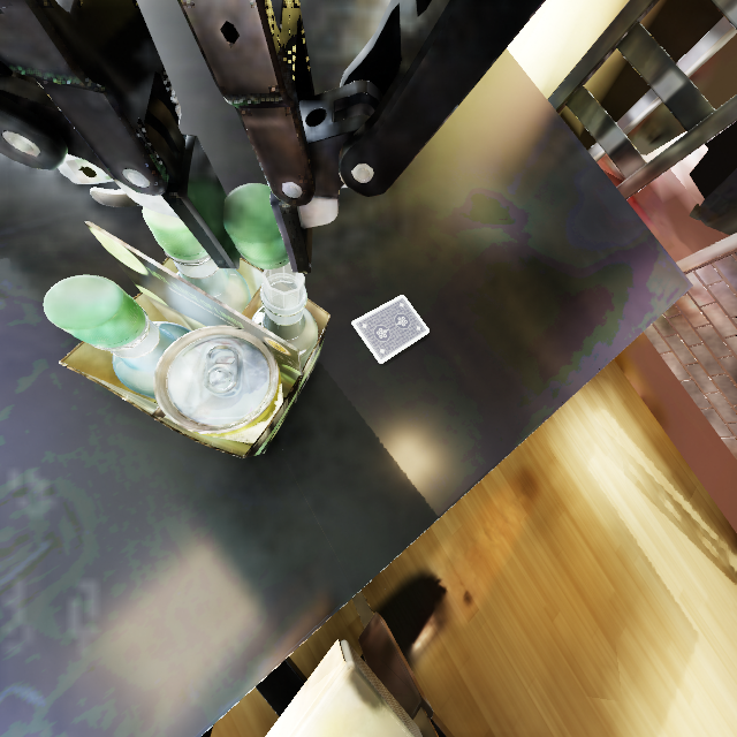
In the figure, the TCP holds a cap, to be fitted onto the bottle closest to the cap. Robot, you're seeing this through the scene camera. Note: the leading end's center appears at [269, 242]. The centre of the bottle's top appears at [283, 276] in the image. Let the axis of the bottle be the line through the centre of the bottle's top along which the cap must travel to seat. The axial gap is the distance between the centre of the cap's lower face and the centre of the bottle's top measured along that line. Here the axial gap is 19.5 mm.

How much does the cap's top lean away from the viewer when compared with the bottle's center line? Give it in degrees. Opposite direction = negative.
-8
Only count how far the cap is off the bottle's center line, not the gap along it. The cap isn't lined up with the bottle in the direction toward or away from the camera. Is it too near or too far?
Too far
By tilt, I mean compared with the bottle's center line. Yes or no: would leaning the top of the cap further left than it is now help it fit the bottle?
no
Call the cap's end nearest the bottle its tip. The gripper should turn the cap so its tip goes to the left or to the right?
So the tip goes to the left.
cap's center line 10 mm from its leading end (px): [262, 227]
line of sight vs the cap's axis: 35°
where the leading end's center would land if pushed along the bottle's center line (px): [271, 270]
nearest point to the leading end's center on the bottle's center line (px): [283, 249]
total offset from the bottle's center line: 6.4 mm
